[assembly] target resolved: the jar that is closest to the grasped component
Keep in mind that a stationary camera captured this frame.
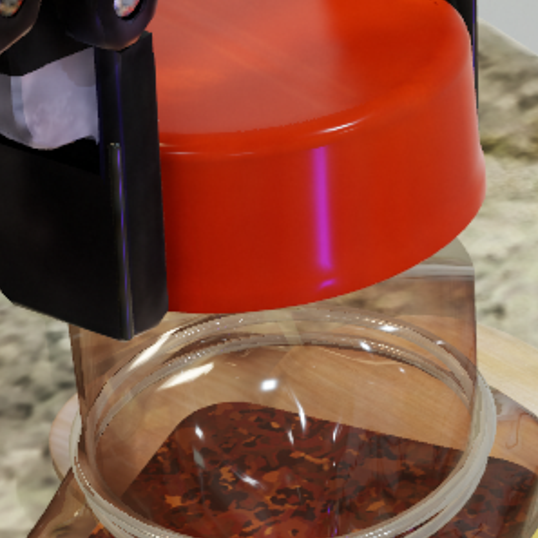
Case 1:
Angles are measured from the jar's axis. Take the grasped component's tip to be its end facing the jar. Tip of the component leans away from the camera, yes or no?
No
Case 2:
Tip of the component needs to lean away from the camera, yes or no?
Yes
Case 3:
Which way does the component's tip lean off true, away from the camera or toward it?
Toward
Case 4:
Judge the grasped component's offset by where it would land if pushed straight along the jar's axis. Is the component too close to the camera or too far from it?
Too far
